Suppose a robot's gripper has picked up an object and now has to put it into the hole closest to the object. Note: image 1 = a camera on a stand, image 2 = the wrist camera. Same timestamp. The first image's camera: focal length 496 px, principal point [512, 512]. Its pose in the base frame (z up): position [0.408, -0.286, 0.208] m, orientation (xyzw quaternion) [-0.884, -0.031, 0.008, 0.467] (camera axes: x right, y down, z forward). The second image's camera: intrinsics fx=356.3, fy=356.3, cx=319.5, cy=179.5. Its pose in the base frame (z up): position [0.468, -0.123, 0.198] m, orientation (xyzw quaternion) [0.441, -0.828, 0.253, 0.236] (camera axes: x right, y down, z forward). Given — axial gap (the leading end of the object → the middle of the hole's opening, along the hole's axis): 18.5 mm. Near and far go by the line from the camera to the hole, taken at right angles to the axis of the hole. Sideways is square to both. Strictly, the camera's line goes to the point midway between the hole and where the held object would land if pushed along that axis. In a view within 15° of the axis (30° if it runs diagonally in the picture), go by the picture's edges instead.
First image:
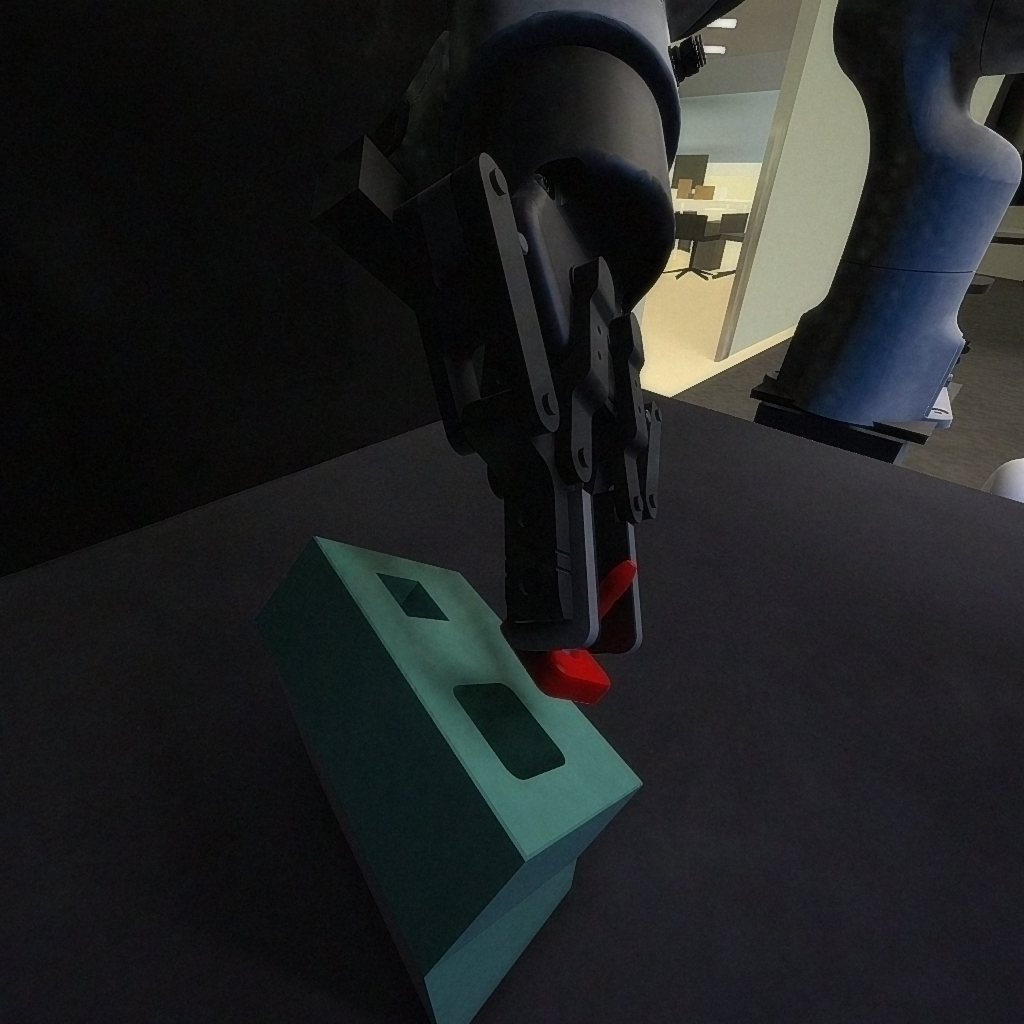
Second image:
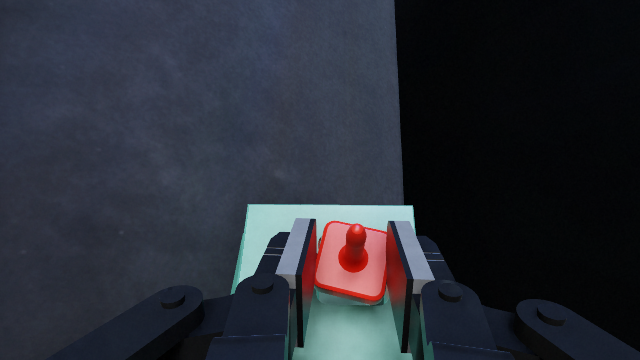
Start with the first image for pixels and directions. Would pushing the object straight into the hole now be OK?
No. Twist the object 12° anticlockwise, as seen from its tail end. Move the object 3 mm to the right and 1 mm toward the viewer. Then guide it straight in.
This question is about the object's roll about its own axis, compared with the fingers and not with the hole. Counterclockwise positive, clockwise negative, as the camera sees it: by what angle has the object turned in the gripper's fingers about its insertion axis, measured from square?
-11°
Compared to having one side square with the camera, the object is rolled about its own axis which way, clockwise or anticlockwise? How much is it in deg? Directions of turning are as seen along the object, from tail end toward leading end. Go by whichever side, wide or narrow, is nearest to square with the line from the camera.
clockwise, 32°
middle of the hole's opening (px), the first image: [510, 725]
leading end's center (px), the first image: [545, 666]
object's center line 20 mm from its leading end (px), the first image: [592, 610]
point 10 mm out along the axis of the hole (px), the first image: [533, 698]
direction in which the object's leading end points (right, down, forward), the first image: [-0.61, 0.78, 0.16]
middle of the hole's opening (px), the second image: [352, 267]
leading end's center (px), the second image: [352, 263]
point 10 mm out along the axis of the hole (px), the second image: [352, 261]
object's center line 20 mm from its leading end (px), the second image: [354, 246]
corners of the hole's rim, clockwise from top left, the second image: [318, 233], [386, 234], [390, 305], [315, 303]
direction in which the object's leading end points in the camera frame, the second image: [0.04, 0.48, 0.88]
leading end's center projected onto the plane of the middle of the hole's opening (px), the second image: [351, 275]
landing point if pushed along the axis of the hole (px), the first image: [504, 716]
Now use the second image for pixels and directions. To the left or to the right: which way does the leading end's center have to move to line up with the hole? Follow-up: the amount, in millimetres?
right, 1 mm
